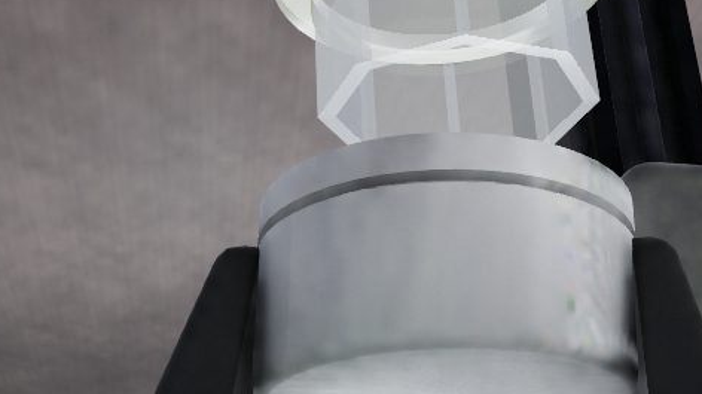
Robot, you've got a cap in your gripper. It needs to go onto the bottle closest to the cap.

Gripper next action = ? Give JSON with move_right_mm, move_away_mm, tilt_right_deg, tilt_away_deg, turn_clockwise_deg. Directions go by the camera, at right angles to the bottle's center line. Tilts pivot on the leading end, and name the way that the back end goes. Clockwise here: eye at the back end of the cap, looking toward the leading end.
{"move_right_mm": 1.8, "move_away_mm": 0.1, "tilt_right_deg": 4, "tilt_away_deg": 0, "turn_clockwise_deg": 0}
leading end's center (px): (448, 216)
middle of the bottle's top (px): (459, 108)
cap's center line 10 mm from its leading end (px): (449, 331)
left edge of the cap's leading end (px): (262, 221)
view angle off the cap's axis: 67°
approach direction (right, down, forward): [-0.12, -0.86, 0.49]
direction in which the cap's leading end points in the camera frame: [-0.04, -0.87, 0.49]
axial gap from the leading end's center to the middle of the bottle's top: 0.010 m
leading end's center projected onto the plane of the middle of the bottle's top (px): (439, 109)
